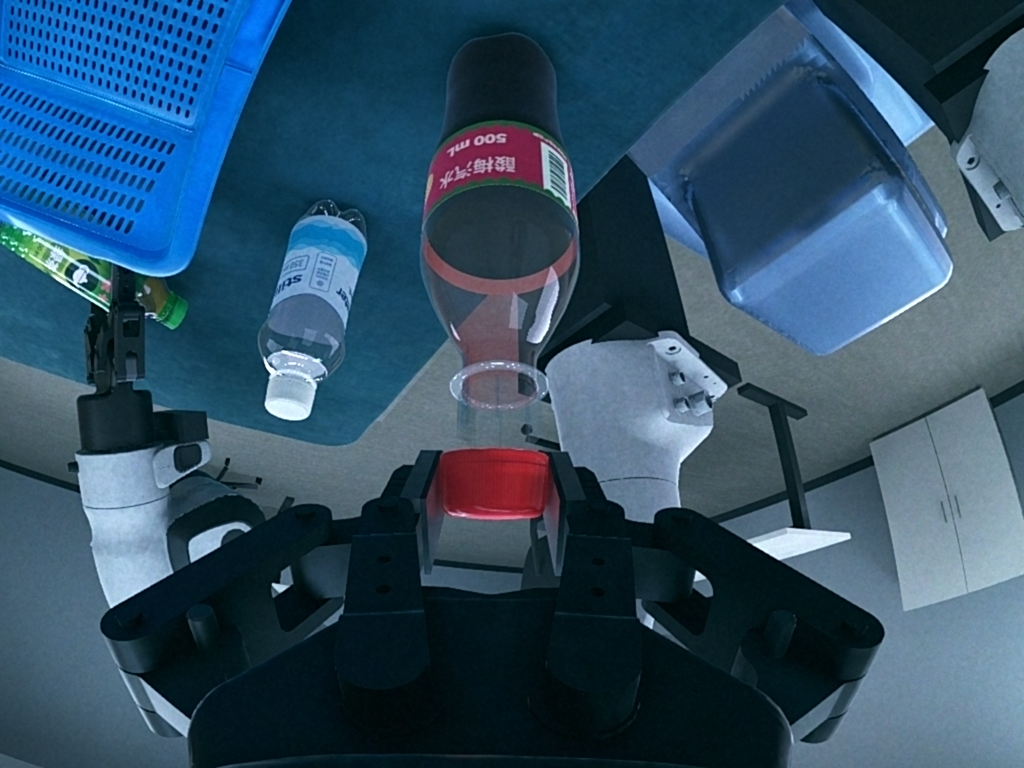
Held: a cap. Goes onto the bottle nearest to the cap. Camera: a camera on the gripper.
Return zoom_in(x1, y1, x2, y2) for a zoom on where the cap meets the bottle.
zoom_in(420, 380, 590, 550)
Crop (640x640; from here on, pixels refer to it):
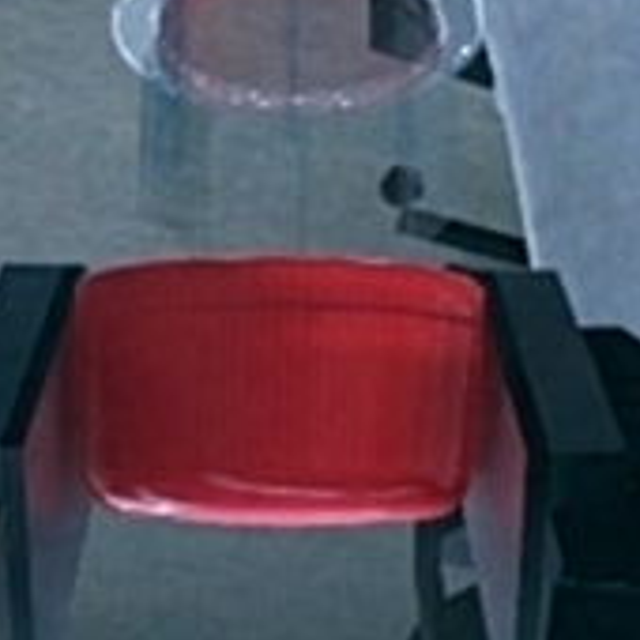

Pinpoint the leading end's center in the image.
x=279, y=287

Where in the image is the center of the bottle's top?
x=299, y=213

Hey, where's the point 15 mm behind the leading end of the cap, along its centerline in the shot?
x=277, y=479

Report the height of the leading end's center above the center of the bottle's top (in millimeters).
7.8 mm

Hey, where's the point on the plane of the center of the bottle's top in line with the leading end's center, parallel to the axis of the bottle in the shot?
x=280, y=195

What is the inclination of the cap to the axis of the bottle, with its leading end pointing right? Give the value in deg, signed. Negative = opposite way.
0

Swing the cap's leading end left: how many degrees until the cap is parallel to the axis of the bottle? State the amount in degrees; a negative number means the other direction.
0

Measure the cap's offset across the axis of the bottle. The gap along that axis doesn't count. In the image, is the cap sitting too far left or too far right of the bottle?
Left

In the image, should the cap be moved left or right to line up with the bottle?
Right

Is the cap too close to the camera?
Yes.

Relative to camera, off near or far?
Near

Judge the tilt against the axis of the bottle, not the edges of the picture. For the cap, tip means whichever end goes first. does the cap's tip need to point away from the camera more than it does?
yes

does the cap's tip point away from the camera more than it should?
no
